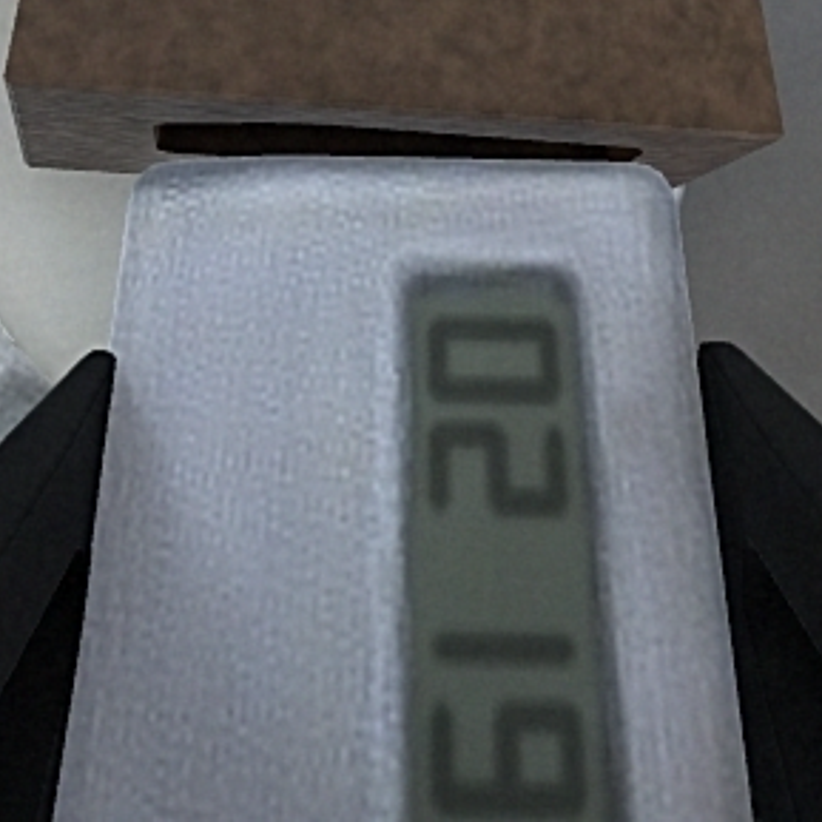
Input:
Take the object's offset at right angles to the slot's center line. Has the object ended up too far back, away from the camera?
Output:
No
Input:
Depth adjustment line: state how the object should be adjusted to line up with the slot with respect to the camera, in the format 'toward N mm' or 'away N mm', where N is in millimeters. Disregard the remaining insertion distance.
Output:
away 10.9 mm
